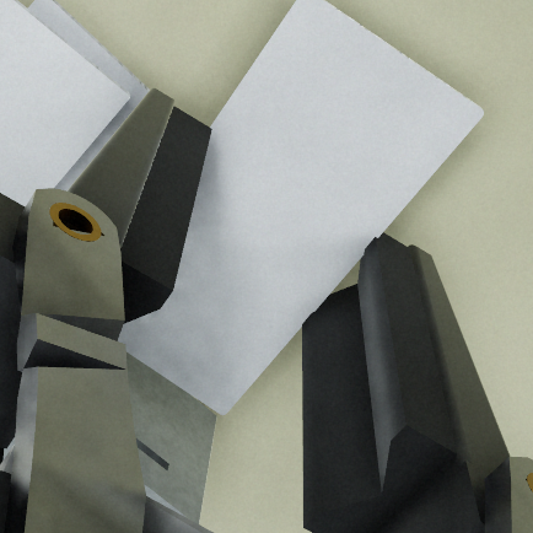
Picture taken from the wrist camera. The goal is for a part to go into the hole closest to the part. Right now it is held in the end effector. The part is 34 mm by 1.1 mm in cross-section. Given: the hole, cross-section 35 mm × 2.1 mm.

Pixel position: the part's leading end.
[152, 367]
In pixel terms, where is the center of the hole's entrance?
[101, 414]
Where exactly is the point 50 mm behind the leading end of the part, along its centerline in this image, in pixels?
[303, 170]
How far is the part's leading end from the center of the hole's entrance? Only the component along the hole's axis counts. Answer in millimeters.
11 mm
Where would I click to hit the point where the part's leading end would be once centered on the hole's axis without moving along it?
[138, 384]
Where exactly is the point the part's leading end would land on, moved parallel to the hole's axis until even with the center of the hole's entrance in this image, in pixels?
[116, 396]
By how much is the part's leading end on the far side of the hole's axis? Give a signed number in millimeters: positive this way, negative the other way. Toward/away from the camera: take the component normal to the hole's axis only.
7
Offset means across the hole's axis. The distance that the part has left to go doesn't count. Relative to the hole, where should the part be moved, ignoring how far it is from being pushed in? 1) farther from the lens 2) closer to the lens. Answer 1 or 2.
2
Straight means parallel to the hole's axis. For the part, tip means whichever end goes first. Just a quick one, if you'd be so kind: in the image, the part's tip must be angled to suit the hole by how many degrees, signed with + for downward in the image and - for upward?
-11°
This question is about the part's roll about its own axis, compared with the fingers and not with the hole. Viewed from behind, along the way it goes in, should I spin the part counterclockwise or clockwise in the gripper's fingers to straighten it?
counterclockwise
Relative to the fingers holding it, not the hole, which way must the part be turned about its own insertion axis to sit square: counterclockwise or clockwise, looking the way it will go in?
Counterclockwise
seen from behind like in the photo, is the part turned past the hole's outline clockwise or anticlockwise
clockwise
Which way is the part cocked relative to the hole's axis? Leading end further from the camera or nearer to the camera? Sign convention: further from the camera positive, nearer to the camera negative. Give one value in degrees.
2
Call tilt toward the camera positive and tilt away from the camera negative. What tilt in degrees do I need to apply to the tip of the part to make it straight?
+2°
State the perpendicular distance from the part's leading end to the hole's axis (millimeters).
7 mm
